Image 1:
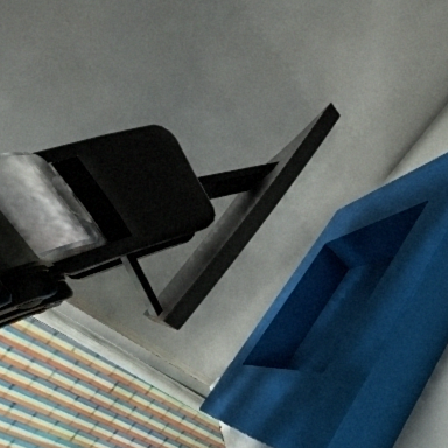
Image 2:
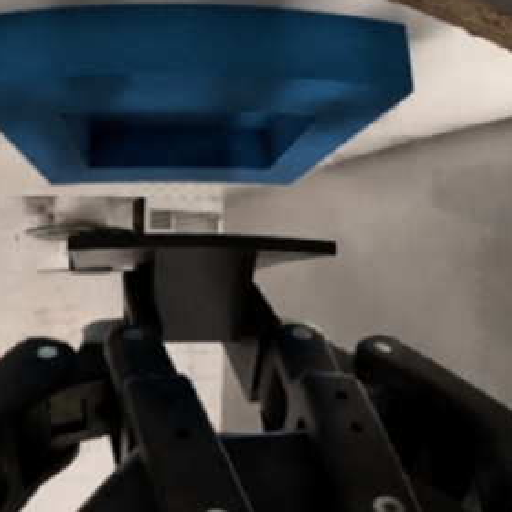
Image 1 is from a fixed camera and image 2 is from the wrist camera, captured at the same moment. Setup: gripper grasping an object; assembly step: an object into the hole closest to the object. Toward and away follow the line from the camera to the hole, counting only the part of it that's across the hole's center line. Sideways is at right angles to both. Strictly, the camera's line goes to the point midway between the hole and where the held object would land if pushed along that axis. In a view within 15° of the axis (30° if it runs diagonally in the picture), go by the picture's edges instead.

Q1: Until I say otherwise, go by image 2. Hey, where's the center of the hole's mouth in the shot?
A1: (184, 144)
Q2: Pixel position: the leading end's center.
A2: (184, 245)
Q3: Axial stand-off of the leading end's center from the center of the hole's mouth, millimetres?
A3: 33.2 mm
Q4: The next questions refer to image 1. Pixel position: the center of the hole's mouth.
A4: (324, 291)
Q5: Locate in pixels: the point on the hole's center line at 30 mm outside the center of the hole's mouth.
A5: (257, 226)
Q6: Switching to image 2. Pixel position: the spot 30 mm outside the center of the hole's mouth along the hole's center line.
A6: (186, 237)
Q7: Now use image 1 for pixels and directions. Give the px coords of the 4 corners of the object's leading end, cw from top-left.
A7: (262, 184), (345, 118), (183, 334), (155, 322)
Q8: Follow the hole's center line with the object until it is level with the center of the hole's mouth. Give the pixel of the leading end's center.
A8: (313, 311)
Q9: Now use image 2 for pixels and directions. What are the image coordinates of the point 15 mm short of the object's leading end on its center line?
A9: (185, 296)
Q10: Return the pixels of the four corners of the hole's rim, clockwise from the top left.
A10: (59, 113), (319, 116), (268, 169), (88, 169)
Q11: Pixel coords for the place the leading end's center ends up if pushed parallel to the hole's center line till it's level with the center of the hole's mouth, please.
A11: (182, 136)
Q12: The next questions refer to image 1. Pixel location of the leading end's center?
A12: (233, 238)
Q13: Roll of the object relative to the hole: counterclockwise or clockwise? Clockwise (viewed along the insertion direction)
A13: clockwise
